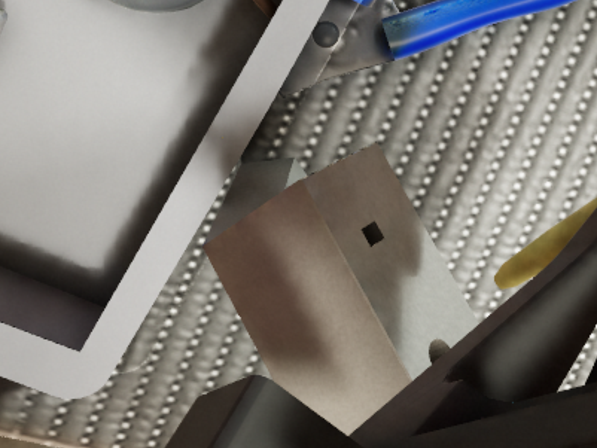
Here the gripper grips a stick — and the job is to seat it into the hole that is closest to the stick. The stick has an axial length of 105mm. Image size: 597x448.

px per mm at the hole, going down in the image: 4.9
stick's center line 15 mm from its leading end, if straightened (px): (551, 258)
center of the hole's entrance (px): (441, 356)

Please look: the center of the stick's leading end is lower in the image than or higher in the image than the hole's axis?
higher

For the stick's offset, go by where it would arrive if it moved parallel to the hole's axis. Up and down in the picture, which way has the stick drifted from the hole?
Up
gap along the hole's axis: 24.4 mm
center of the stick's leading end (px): (499, 282)

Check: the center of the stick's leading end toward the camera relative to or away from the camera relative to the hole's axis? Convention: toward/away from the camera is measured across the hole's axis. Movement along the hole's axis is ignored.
toward

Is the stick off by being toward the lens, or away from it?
Toward the lens, 0.8 mm.

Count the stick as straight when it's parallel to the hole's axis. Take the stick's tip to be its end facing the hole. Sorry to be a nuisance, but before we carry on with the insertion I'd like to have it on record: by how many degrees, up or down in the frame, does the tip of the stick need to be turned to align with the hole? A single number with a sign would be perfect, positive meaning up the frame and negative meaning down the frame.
+8.0°

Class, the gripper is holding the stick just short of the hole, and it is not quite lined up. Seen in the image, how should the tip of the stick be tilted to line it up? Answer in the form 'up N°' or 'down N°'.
up 8.0°
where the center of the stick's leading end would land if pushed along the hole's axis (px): (424, 315)

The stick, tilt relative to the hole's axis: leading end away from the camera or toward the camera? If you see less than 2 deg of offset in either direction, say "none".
toward

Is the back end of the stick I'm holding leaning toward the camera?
No.
